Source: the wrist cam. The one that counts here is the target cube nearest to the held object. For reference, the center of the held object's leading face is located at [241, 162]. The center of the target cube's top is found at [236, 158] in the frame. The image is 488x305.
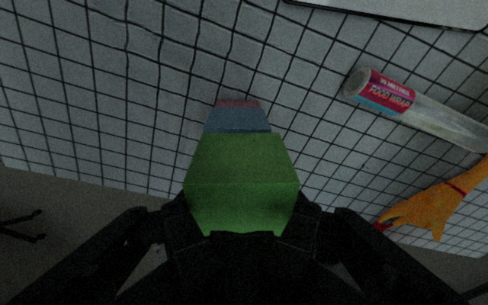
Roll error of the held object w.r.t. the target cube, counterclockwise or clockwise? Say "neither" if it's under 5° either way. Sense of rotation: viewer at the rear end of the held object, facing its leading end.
neither

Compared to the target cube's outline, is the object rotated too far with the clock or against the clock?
against
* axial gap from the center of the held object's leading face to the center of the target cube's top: 12.3 mm

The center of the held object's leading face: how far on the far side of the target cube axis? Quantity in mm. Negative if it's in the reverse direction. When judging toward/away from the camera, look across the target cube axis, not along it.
-3.5

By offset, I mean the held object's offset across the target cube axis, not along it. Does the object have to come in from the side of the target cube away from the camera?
No

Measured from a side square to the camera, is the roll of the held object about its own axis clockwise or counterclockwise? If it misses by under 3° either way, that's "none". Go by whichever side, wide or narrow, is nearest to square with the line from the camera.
none
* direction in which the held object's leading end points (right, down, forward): [-0.02, -0.54, 0.84]

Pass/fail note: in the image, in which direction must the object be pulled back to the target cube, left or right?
Left

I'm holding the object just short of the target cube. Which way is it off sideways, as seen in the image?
Right.

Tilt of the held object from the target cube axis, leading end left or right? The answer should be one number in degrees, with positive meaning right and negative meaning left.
0
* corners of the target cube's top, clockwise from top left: [201, 127], [272, 129], [264, 183], [206, 182]
